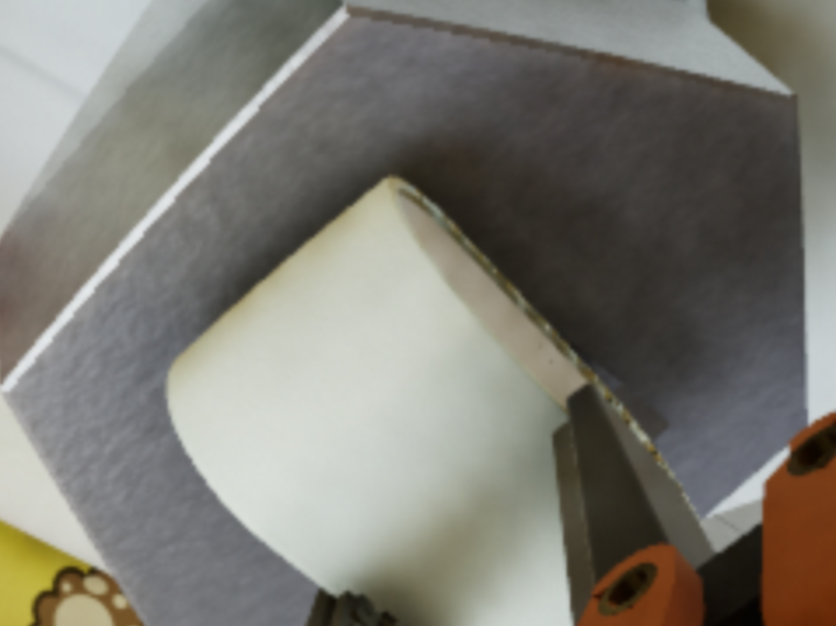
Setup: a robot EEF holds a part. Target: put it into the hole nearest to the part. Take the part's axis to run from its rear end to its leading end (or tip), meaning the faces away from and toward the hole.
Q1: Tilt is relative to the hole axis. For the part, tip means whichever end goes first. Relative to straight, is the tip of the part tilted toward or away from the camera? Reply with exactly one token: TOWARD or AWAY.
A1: AWAY

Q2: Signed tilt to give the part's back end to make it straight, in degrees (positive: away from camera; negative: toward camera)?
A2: +9.9°

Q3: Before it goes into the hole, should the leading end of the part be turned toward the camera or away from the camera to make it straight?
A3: toward

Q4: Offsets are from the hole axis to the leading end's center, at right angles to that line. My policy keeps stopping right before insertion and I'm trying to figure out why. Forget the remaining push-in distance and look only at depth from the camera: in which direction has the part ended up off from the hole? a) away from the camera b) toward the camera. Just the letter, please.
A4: b

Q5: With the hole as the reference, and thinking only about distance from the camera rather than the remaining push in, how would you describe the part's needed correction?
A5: Further from the camera

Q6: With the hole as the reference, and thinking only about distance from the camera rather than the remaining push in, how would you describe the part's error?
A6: Closer to the camera than the target

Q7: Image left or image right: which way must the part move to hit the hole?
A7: Image right

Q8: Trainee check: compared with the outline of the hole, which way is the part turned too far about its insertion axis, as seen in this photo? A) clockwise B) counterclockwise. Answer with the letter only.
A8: A

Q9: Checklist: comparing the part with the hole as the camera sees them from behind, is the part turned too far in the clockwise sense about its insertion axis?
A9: Yes

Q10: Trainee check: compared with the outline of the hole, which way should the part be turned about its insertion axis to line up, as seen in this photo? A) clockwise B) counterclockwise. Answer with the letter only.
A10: B

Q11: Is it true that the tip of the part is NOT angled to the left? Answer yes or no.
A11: yes

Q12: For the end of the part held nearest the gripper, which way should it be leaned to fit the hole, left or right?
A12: right

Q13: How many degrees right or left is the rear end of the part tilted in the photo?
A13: 4.9° left.
